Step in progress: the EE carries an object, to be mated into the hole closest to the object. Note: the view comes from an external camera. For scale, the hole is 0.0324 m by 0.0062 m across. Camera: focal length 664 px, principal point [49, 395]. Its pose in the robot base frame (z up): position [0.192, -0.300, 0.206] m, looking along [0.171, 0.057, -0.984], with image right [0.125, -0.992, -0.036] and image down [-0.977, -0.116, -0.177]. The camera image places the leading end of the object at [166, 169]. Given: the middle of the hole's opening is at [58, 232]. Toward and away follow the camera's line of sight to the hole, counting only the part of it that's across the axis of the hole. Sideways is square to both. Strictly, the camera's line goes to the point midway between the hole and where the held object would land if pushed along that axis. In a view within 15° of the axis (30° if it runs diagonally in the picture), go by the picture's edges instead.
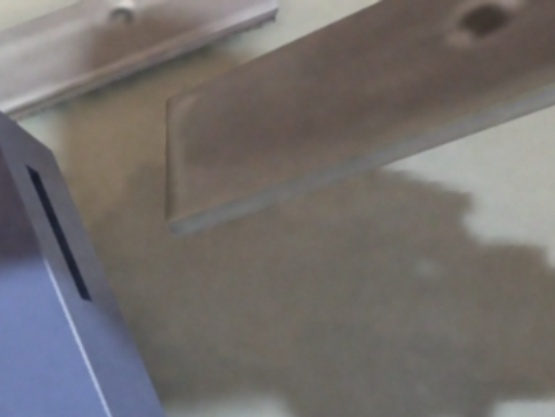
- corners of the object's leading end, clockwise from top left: [158, 103], [168, 120], [175, 239], [164, 225]
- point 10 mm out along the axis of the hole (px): [98, 208]
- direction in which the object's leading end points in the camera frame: [-0.84, 0.20, 0.51]
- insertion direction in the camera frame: [-0.82, 0.40, 0.39]
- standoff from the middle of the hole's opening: 26 mm
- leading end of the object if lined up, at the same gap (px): [166, 167]
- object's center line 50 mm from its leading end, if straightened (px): [434, 8]
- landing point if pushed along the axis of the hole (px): [58, 234]

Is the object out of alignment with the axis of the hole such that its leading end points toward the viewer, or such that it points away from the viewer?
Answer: away

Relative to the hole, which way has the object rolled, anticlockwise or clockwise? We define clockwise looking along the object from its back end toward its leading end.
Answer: clockwise

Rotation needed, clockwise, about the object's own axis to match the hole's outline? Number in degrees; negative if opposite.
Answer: -23

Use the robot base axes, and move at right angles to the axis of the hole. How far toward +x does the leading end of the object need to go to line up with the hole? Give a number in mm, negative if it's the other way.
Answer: 0

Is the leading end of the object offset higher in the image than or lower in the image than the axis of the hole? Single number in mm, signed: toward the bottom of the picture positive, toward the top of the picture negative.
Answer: 0

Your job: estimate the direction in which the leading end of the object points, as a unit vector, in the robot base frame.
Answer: [-0.21, 0.84, -0.50]

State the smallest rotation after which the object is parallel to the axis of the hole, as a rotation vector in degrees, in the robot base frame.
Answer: [2, 7, 11]
